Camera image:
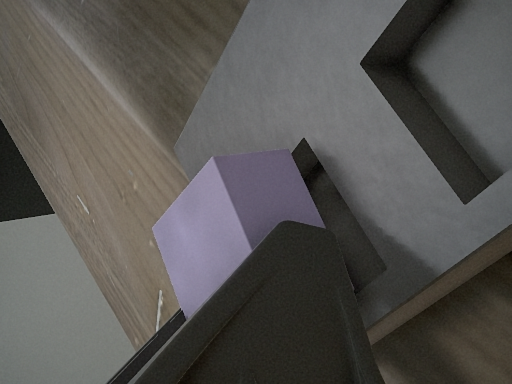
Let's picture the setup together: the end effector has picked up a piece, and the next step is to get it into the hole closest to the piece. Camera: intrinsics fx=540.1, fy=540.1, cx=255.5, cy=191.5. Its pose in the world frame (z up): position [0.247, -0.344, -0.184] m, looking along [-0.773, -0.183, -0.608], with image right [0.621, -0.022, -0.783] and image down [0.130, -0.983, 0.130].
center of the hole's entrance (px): (302, 241)
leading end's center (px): (278, 247)
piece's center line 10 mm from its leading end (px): (242, 256)
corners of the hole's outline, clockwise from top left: (303, 136), (387, 268), (301, 338), (239, 221)
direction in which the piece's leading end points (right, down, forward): [0.78, -0.13, 0.61]
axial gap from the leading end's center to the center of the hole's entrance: 4.1 mm
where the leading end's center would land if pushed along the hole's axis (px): (292, 243)
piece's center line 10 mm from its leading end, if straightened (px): (242, 256)
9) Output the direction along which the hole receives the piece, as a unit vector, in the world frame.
[0.00, 0.00, -1.00]
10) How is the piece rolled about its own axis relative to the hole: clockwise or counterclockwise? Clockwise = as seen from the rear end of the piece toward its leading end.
clockwise
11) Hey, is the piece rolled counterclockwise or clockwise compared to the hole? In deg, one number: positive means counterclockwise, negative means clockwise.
-8
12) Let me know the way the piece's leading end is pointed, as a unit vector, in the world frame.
[-0.01, 0.00, -1.00]
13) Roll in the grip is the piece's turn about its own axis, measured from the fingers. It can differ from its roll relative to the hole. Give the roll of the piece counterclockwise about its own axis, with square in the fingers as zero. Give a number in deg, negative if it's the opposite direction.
-1
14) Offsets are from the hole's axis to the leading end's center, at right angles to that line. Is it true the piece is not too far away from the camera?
No
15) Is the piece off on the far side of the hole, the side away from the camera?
Yes
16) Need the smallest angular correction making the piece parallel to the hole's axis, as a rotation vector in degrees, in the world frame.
[0, 0, 0]
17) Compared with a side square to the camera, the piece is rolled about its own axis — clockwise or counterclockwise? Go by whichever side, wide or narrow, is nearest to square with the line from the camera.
counterclockwise
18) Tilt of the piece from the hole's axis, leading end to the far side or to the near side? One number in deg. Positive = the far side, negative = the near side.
0
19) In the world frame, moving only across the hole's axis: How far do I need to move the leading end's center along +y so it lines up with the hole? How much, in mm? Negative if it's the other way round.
1.1
